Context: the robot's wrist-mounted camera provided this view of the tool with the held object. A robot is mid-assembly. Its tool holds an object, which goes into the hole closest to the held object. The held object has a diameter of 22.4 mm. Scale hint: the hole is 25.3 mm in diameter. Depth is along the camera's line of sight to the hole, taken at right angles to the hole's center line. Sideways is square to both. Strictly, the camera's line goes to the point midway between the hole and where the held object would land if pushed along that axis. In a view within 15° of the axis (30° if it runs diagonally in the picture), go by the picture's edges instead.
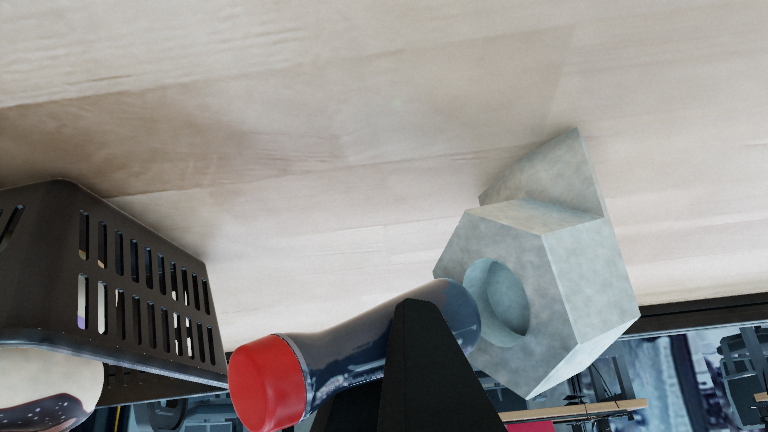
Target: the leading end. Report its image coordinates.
(449, 316)
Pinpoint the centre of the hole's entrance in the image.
(493, 302)
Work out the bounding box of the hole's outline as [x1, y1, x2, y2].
[462, 257, 530, 346]
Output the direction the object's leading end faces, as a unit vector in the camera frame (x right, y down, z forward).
[0.73, -0.10, 0.68]
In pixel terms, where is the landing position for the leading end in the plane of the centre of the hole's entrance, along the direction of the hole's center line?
(475, 307)
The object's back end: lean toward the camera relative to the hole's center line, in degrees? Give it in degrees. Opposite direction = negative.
+10
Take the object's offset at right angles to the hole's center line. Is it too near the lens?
No
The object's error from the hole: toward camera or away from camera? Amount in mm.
Away from camera, 8 mm.
